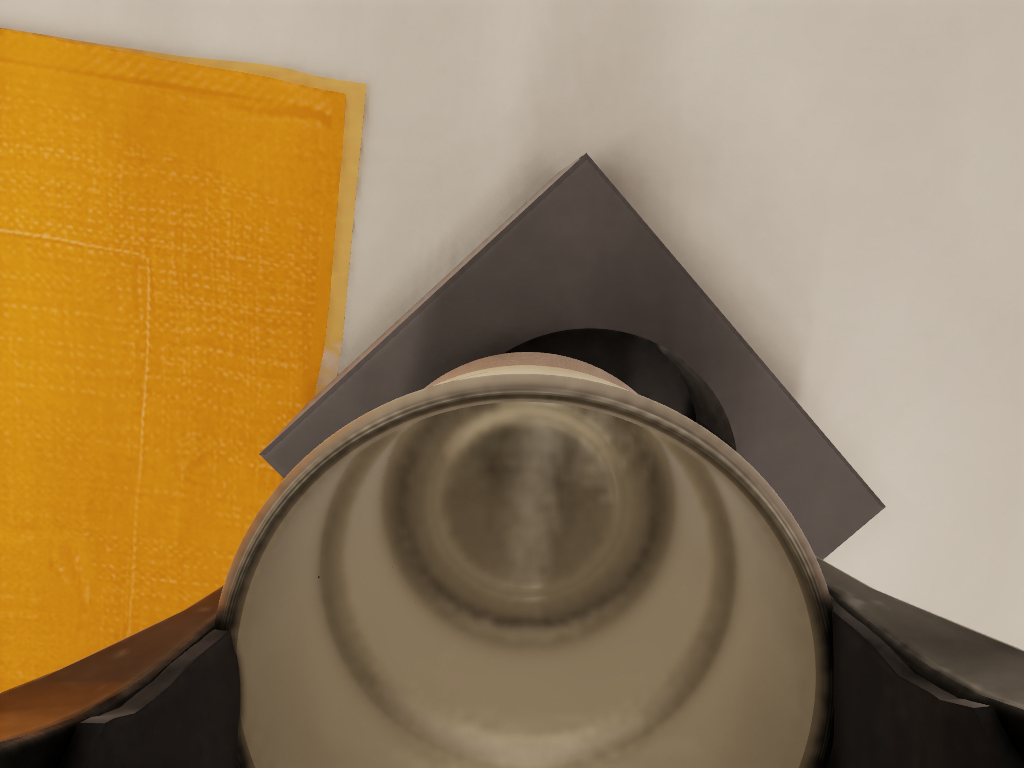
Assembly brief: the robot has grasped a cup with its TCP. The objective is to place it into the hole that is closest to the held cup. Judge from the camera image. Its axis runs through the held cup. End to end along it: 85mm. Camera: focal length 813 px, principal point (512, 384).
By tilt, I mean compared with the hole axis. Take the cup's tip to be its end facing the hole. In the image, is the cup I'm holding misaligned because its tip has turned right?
Yes
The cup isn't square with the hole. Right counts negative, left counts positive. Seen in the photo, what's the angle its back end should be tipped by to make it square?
-4°
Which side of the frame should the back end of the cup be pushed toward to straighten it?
Right
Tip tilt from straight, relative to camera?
4° away from the camera.
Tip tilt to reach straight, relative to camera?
4° toward the camera.
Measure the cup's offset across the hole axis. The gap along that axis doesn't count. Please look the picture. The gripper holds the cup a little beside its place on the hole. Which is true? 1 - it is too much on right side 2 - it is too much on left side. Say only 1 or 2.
2
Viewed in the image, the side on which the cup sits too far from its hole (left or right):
Left
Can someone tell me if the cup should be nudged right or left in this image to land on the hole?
It should be nudged right.
